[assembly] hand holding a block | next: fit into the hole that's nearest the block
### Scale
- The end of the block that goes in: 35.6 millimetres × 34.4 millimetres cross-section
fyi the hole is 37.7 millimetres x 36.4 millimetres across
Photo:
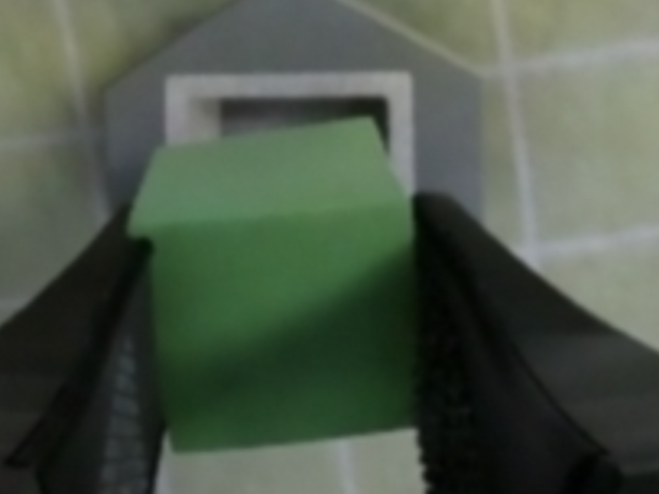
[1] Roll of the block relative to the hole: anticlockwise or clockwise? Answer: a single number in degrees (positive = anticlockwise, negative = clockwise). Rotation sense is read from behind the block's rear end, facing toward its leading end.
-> 5

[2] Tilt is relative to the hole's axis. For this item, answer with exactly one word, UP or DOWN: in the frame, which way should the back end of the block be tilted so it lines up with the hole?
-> UP

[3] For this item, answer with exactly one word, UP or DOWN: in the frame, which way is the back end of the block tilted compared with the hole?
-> DOWN

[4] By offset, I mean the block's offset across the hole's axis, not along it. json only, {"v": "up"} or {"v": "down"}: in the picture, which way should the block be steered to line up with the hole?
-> {"v": "up"}

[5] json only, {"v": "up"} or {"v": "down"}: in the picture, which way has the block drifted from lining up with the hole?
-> {"v": "down"}

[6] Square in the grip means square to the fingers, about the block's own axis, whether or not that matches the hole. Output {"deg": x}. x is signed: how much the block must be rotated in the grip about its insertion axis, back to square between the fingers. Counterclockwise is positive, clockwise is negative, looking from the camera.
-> {"deg": -7}

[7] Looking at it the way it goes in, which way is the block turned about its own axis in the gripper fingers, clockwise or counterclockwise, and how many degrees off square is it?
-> 7° counterclockwise

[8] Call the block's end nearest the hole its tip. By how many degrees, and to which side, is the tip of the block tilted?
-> 14° to the left

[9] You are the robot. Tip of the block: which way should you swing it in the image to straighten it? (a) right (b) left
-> a

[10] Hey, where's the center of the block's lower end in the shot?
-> (276, 230)

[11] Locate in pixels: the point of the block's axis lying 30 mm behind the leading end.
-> (283, 318)

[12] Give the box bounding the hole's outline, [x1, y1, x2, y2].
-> [183, 94, 392, 294]

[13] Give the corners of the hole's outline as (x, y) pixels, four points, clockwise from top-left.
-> (183, 97), (389, 94), (392, 294), (193, 287)

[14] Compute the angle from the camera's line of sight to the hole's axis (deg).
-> 17 degrees

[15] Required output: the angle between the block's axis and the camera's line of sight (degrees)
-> 23 degrees

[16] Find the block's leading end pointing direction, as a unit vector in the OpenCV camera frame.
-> [-0.02, -0.23, 0.97]

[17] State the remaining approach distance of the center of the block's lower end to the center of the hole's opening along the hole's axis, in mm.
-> 16.3 mm

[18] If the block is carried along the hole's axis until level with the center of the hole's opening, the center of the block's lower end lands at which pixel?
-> (295, 206)

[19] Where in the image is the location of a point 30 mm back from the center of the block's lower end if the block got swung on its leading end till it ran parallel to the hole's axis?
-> (227, 289)
